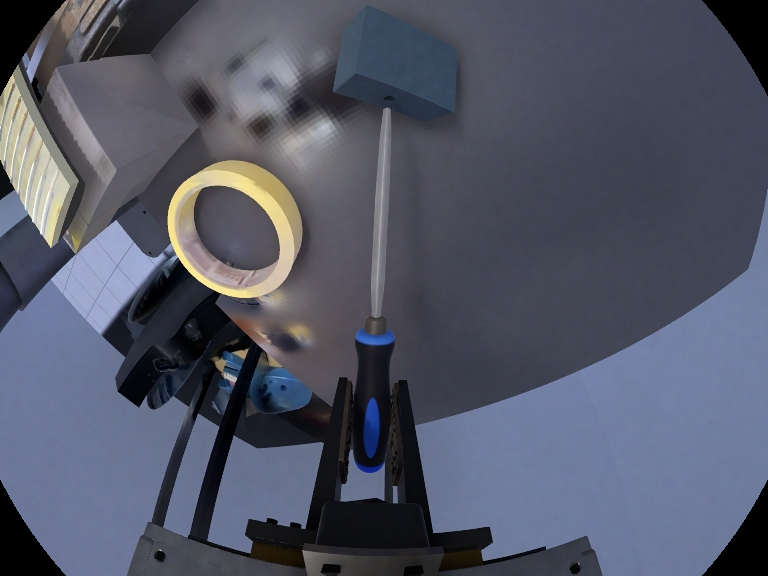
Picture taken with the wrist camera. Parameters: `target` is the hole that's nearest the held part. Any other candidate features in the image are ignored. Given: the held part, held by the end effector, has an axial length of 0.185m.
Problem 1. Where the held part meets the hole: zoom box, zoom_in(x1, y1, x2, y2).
zoom_in(340, 70, 440, 170)
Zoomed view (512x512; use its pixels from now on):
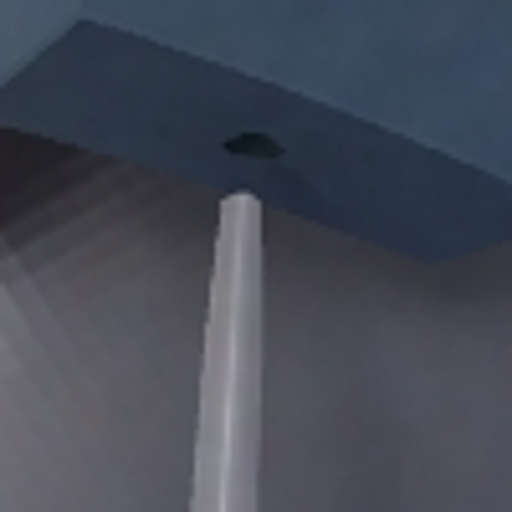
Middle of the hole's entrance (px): (257, 147)
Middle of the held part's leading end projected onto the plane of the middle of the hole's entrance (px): (247, 136)
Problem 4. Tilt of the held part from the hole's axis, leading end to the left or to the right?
Left
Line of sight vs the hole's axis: 64°
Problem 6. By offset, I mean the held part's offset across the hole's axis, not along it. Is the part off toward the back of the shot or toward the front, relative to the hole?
Toward the front
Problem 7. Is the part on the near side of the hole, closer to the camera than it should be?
Yes
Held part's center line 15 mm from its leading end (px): (231, 356)
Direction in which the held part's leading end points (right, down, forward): [0.05, -0.98, -0.19]
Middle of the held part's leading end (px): (240, 200)
